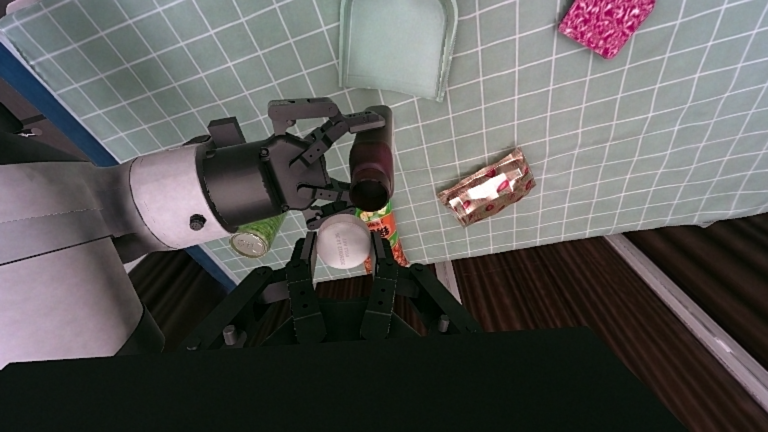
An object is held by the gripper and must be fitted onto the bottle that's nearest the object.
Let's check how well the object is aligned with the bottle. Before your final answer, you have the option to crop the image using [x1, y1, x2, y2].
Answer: [290, 150, 420, 280]
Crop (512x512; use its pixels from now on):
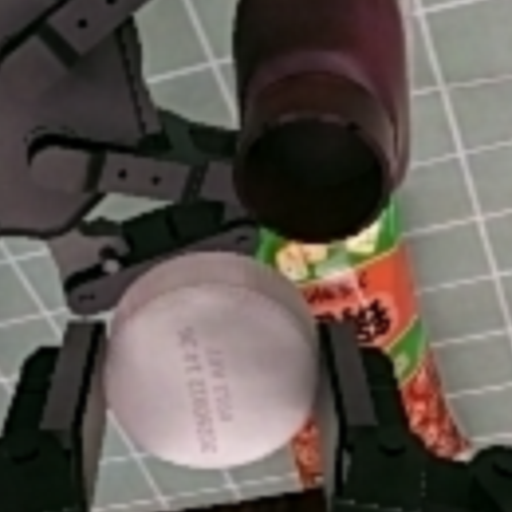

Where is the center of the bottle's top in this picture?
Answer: x=312, y=181

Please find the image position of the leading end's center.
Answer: x=214, y=342

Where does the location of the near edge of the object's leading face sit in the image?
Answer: x=226, y=250

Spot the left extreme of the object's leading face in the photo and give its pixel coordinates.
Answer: x=109, y=331

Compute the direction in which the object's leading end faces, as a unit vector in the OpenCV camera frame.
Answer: [-0.12, -0.46, 0.88]

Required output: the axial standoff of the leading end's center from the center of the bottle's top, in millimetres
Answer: 33.6 mm

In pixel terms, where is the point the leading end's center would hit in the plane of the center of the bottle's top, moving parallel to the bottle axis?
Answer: x=236, y=241

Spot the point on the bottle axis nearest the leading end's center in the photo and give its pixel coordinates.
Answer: x=300, y=279

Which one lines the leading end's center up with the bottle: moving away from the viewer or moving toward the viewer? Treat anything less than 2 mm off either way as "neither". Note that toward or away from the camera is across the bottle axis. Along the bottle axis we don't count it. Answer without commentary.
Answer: toward

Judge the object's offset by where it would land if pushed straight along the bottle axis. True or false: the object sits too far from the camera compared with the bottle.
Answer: True

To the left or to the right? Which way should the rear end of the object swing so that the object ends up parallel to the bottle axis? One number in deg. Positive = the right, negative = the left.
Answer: -6

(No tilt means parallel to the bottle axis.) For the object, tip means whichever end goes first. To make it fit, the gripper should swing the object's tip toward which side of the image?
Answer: Right

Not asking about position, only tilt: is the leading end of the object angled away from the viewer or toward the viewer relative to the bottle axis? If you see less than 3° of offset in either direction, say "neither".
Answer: away
